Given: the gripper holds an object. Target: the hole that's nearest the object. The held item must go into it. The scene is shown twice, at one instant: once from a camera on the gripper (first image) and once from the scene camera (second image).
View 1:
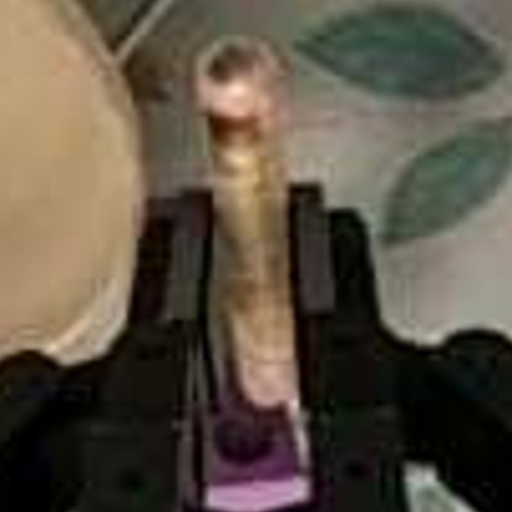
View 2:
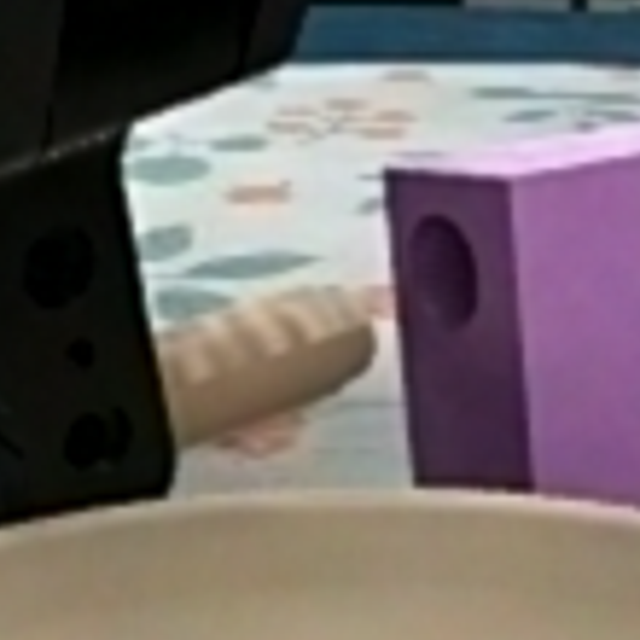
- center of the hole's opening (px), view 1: (243, 437)
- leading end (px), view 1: (272, 388)
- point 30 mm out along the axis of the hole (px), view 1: (257, 350)
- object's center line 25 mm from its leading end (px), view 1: (263, 310)
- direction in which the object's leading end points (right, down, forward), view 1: [0.05, 0.83, 0.56]
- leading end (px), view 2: (349, 329)
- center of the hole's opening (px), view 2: (442, 272)
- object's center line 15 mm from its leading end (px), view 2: (243, 365)
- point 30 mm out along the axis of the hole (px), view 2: (199, 325)
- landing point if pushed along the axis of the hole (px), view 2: (415, 314)
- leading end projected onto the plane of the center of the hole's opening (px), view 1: (268, 412)
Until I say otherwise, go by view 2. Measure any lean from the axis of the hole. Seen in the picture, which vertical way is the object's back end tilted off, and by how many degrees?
Down, 5°
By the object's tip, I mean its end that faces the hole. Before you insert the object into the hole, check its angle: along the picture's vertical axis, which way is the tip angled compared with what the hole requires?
Up
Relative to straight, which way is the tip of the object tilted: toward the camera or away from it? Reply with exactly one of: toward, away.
away
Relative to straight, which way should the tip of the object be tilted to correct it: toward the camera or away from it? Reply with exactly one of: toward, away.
toward
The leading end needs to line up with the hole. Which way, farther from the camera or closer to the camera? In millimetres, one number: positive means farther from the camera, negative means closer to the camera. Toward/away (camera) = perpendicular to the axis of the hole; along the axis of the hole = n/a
-7.6
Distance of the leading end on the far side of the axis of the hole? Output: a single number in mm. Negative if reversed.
+7.6
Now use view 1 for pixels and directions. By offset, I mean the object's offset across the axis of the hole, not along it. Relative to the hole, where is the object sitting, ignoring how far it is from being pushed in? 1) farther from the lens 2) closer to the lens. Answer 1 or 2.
1
